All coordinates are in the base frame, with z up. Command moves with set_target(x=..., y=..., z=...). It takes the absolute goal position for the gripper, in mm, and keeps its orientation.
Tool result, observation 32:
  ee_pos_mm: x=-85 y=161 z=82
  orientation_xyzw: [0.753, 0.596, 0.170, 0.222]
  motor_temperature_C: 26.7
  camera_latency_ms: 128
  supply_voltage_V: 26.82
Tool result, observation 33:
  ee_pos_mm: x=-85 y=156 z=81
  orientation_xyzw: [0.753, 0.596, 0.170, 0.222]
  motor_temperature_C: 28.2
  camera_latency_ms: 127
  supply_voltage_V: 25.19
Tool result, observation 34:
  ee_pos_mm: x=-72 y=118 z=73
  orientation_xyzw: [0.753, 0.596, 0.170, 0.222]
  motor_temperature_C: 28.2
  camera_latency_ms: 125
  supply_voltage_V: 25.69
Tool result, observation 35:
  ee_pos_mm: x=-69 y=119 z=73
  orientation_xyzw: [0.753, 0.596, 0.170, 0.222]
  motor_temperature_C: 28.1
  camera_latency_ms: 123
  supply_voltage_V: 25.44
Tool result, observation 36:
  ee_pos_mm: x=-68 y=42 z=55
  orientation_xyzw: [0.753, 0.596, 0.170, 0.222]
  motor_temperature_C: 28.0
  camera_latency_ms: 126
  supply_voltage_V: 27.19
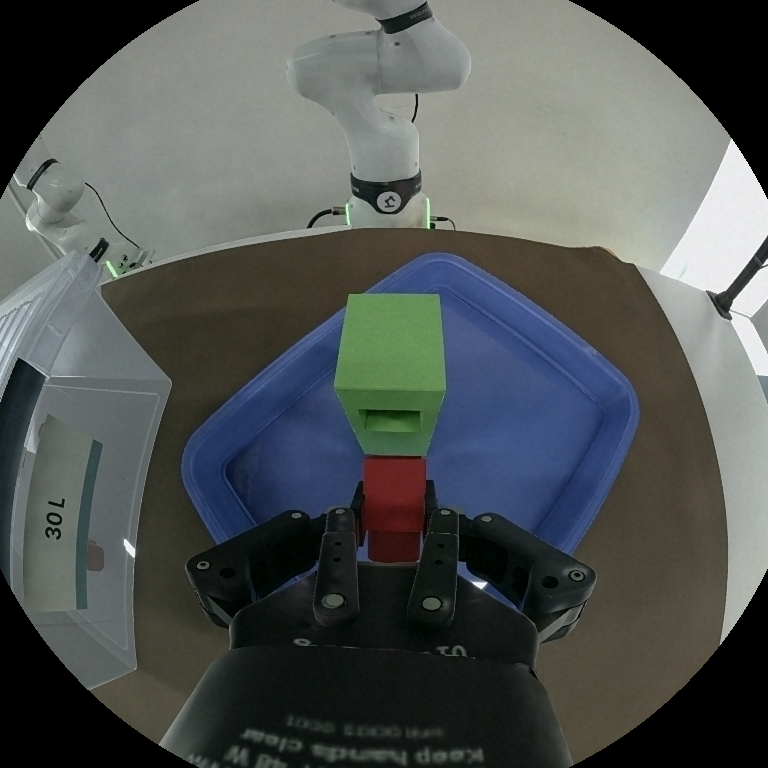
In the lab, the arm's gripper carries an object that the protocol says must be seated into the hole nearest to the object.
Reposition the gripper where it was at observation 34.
set_target(x=-72, y=118, z=73)
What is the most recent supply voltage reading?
27.19 V
